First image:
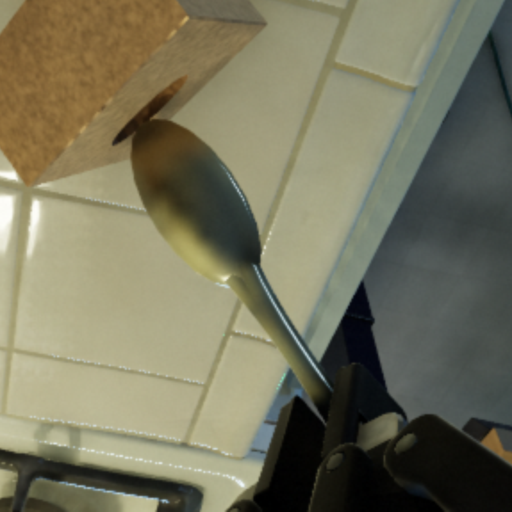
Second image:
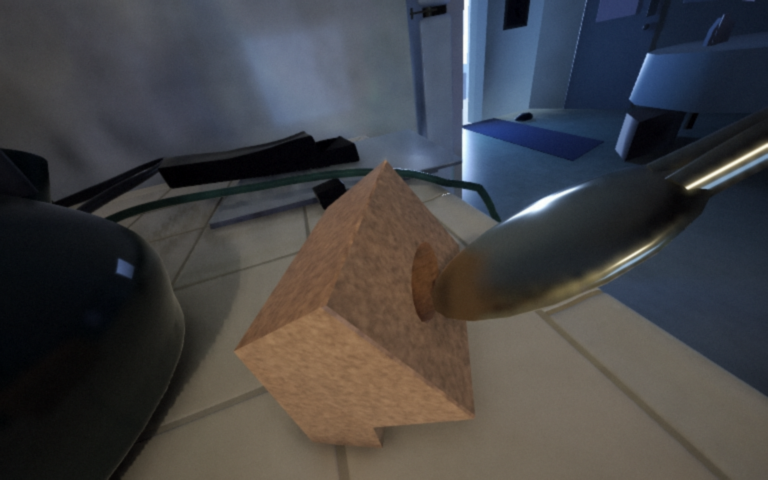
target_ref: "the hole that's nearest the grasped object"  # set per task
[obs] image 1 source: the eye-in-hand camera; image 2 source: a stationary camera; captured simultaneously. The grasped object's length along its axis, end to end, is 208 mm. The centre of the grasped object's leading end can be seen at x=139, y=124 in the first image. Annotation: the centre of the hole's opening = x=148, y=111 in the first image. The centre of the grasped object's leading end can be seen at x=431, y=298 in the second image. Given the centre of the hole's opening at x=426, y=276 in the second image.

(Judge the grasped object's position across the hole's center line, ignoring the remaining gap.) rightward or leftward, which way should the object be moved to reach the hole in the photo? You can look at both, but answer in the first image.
rightward
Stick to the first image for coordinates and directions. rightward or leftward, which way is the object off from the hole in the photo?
leftward
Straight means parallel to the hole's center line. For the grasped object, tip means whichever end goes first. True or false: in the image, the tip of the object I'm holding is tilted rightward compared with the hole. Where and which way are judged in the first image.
True
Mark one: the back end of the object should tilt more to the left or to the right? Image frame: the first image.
right
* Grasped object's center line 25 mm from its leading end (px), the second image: x=509, y=259
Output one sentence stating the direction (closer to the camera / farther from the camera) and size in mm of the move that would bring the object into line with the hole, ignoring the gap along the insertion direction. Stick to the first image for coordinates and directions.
Move it 5.7 mm closer to the camera.
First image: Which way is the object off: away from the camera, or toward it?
away
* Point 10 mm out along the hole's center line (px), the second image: x=454, y=264
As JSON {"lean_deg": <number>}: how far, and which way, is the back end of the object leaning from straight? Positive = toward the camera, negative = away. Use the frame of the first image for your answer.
{"lean_deg": 5.2}
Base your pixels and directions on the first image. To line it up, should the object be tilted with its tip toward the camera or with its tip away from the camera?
Tilt it 5.2° with its tip toward the camera.
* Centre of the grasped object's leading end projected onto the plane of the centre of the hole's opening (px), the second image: x=430, y=298
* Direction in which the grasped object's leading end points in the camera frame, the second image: [-0.66, 0.51, 0.55]
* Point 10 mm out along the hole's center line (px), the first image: x=168, y=137
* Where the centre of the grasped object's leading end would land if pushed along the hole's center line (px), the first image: x=139, y=124
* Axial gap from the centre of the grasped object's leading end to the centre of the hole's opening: 0.1 mm
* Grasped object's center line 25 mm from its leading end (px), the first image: x=183, y=188
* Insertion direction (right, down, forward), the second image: [-0.73, 0.44, 0.52]
